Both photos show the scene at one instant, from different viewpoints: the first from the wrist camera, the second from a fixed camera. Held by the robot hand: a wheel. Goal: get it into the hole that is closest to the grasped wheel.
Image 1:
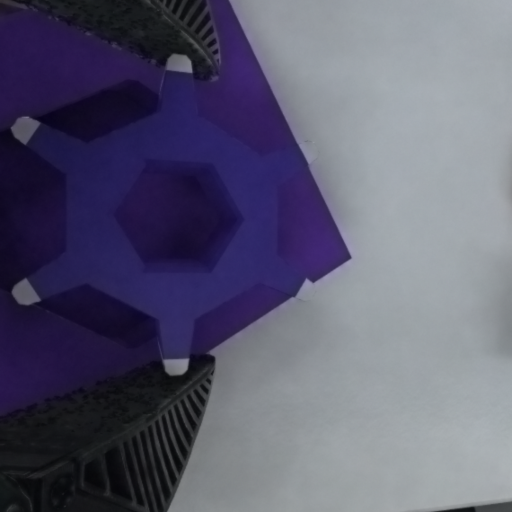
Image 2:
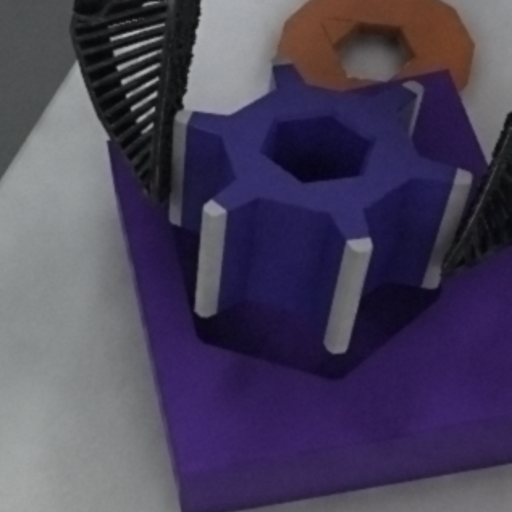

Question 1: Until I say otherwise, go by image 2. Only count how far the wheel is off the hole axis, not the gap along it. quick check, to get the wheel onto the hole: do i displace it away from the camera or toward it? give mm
away from the camera, 5.5 mm
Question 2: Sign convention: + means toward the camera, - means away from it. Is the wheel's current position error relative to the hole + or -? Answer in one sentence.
The error is +.
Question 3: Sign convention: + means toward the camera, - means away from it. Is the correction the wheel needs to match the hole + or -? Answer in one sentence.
The correction is -.
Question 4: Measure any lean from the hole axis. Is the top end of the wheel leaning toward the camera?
No
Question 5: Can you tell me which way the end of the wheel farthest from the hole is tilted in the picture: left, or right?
Right
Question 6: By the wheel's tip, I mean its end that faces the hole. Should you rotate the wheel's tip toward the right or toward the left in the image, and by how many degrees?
Toward the right, 2°
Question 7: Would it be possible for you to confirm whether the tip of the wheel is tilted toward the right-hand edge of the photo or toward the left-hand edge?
It is tilted toward the left-hand edge.
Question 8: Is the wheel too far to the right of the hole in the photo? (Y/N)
N
